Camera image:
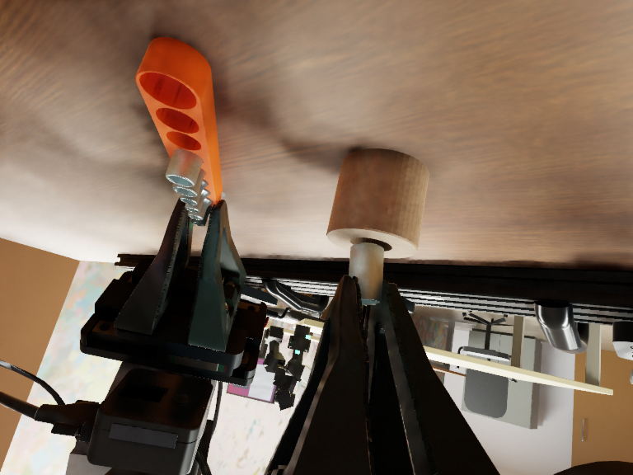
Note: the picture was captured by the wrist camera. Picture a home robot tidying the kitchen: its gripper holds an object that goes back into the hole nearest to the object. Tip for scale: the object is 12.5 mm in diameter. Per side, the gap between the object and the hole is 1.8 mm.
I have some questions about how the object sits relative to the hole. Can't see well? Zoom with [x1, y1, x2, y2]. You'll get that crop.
[300, 220, 400, 320]
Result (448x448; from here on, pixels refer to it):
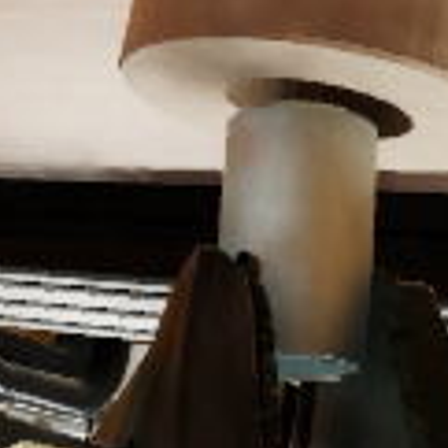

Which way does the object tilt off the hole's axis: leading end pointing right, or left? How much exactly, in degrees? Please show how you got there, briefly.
Leading end at [302, 123]
20 mm back along its center line: [288, 362]
If it were straight, that would be at [257, 359]
The difference has a component of 30.1 px right
At about 12.67 px/mm, that's 30.1 / 12.67 = 2.4 mm
Its rear end leans asin(2.4 / 20) = 7° that way, so its leading end points left
Answer: left, 7 degrees

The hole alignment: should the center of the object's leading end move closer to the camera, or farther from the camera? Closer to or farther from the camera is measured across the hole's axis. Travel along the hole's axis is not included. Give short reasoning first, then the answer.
Leading end at [302, 123], hole at [318, 110]
Gap along the axis ≈ 2.0 mm
Pushed straight in, it lands at [306, 100]
Its miss has a component of 7.1 px closer to the camera
Scale that way ≈ 3.33 px/mm
Offset = 7.1 / 3.33 = 2.1 mm
Answer: farther

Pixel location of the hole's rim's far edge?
[313, 134]

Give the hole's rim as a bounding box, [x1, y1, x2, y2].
[224, 77, 414, 140]

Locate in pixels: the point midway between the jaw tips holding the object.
[289, 302]

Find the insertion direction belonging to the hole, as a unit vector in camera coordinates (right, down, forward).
[0.21, -0.94, 0.27]

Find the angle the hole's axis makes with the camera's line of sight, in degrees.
74 degrees
